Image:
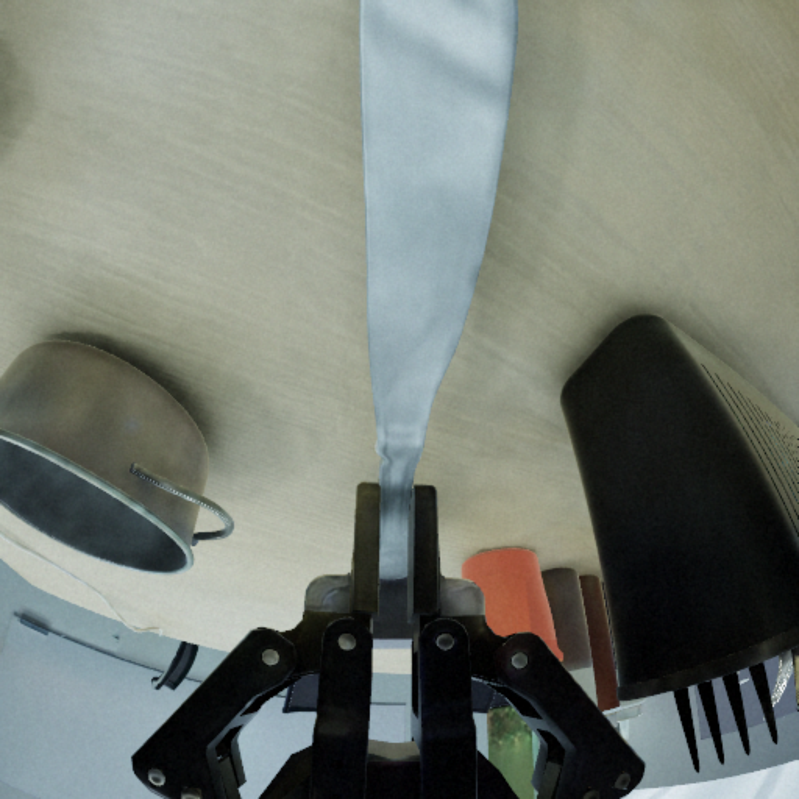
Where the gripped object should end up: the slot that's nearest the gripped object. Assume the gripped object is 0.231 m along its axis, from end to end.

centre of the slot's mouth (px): (399, 580)
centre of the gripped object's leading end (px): (389, 577)
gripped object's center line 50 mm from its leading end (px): (392, 537)
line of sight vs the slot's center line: 17°
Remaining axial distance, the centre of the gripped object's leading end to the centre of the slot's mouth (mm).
Unclear at this size: roughly 0 to 7 mm. A closer look would settle it.
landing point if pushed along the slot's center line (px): (388, 579)
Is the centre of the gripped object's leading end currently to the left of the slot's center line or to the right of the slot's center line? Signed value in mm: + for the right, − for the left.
-5.2
